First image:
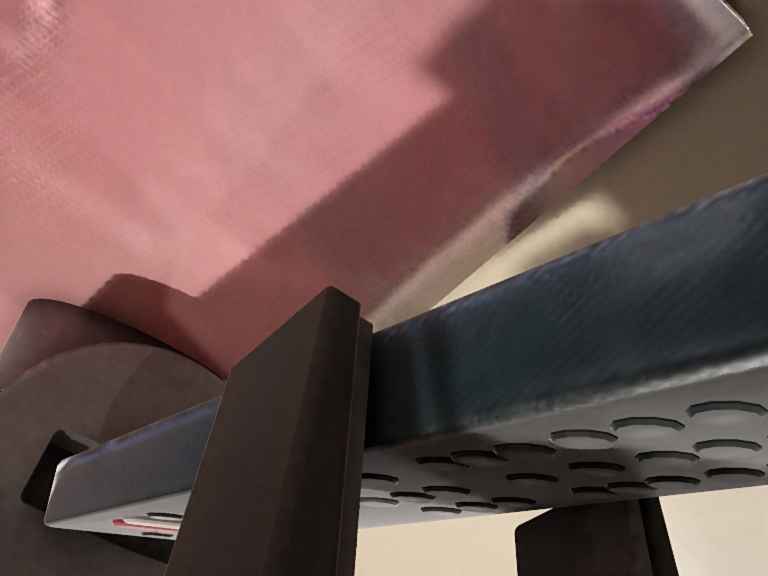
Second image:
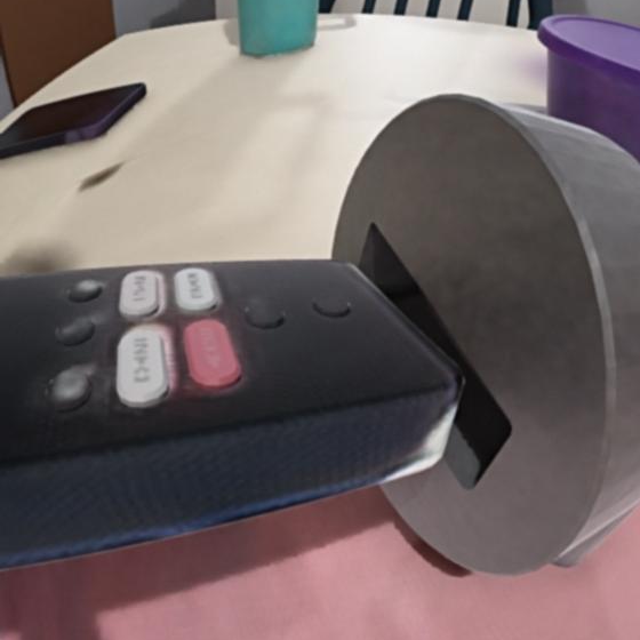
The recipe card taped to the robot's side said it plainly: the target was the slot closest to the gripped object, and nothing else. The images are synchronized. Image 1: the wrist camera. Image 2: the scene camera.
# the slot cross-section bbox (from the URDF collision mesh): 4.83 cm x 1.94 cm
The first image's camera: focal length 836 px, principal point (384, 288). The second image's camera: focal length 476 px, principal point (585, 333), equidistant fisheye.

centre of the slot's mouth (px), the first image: (132, 504)
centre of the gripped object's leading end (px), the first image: (139, 504)
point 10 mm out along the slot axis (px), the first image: (149, 499)
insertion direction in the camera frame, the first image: [-0.59, 0.32, 0.74]
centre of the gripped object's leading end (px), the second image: (392, 346)
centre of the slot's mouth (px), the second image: (412, 346)
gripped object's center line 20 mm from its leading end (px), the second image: (271, 360)
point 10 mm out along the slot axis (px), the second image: (356, 355)
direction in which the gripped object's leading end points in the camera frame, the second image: [0.63, -0.09, 0.77]
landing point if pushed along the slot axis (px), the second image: (411, 342)
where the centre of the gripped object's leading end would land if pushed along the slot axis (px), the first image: (134, 506)

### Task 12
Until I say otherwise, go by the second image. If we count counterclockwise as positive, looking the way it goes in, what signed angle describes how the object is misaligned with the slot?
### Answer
16°

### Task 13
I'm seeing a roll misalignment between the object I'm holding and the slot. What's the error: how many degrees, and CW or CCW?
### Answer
16° CCW

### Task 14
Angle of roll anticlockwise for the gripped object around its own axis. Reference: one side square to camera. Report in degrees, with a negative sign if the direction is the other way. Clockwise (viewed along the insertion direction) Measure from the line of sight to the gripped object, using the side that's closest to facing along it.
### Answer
-32

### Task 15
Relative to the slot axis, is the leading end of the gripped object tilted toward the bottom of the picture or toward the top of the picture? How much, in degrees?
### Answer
down, 2 degrees

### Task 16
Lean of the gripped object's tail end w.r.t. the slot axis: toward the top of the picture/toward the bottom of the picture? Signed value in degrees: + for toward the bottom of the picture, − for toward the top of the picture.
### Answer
-2

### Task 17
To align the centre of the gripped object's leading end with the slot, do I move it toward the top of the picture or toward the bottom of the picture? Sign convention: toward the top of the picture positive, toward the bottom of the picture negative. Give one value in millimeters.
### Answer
-1

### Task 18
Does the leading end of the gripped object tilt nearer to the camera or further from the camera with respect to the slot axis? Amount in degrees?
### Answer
further, 1 degree

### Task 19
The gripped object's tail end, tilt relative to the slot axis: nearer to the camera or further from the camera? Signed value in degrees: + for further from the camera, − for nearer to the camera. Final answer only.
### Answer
-1
